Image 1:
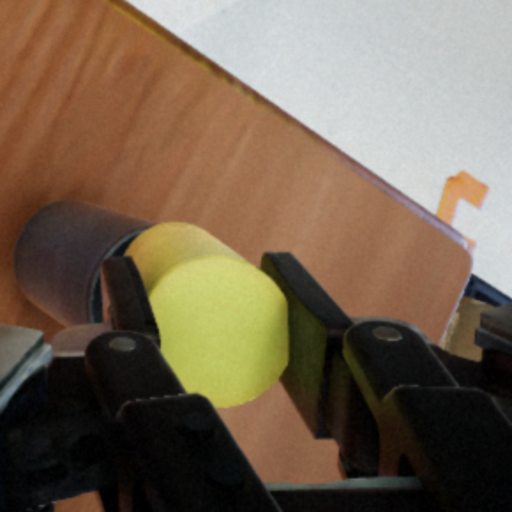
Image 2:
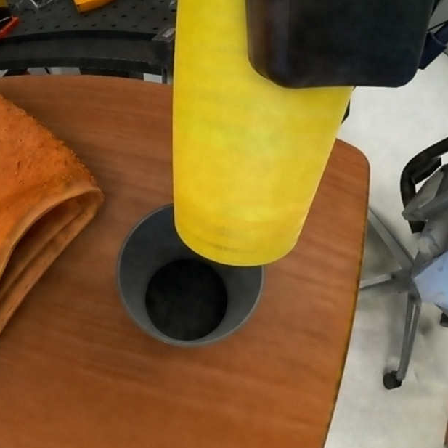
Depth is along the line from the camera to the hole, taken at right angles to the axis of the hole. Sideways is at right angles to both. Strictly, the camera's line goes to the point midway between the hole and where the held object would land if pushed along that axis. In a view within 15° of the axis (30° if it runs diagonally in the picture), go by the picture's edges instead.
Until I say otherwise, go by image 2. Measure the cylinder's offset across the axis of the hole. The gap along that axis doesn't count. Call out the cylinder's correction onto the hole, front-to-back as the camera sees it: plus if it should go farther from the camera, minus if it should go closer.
-10.7 mm
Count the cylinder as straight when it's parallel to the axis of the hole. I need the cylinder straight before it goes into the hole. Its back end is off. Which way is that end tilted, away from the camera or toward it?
Away from the camera.
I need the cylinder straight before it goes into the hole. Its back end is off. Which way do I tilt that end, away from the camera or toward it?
Toward the camera.
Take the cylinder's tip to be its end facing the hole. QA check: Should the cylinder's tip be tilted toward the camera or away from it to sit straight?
The tip should be tilted 24° away from the camera.
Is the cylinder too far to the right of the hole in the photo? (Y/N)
Y
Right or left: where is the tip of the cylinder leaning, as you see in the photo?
right
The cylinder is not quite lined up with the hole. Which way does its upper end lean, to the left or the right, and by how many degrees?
To the left, 10°
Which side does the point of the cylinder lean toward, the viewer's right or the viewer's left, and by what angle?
The viewer's right, 10°
